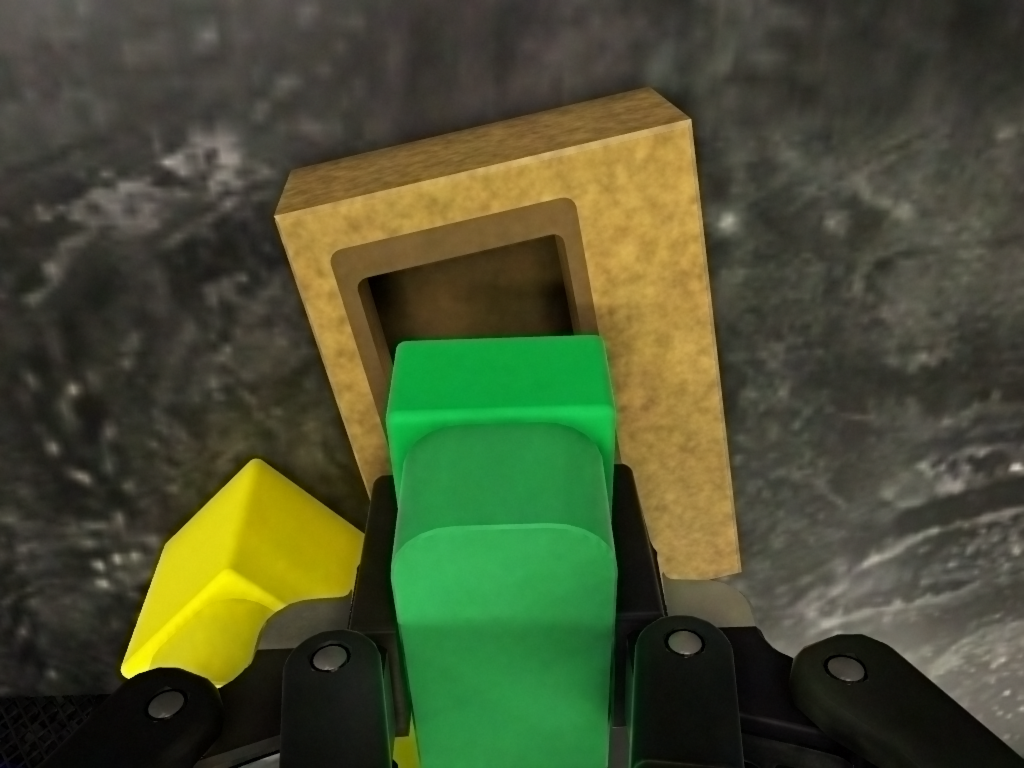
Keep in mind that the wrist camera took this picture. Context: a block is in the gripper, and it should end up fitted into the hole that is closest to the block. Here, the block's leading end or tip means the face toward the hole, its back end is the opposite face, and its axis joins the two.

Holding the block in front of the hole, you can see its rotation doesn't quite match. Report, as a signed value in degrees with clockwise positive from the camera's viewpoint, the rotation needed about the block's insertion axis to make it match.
-9 degrees
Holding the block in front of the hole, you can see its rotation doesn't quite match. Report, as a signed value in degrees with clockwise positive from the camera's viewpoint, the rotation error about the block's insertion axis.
+9 degrees
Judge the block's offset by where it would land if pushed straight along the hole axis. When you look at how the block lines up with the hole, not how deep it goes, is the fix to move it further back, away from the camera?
No
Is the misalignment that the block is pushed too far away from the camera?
Yes
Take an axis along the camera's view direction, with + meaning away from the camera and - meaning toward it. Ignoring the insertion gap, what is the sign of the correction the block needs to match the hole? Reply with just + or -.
-
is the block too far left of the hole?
yes
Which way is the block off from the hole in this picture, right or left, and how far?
Left, 1.1 mm
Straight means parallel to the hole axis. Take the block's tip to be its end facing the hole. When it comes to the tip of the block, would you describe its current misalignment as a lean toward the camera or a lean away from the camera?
Toward
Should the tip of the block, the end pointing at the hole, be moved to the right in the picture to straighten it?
No
